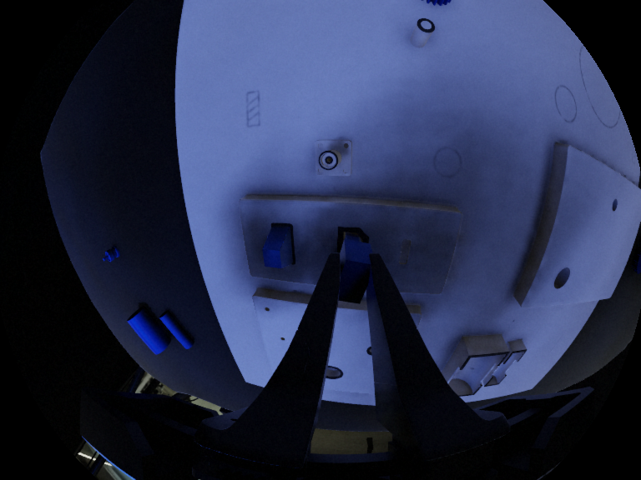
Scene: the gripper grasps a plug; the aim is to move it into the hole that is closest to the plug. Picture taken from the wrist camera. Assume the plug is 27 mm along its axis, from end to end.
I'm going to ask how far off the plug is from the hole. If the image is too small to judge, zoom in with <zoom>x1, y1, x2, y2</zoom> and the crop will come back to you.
<zoom>290, 200, 400, 310</zoom>
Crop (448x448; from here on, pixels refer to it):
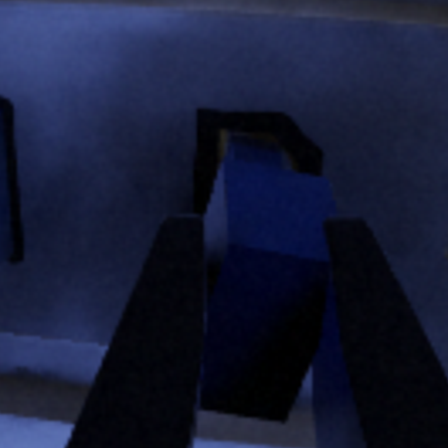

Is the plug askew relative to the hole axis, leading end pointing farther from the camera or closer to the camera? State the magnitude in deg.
3° closer

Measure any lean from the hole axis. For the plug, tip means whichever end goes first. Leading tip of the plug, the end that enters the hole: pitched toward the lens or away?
Toward the lens

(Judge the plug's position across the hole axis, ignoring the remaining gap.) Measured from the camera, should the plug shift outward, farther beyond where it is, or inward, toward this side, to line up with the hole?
Outward

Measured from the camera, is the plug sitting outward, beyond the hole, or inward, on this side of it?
Inward

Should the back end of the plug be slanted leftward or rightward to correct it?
It should be slanted leftward.

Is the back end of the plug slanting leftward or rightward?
It slants rightward.
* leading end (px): (244, 199)
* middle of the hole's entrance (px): (253, 201)
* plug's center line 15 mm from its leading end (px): (252, 271)
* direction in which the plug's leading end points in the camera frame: [0.05, -0.49, 0.87]
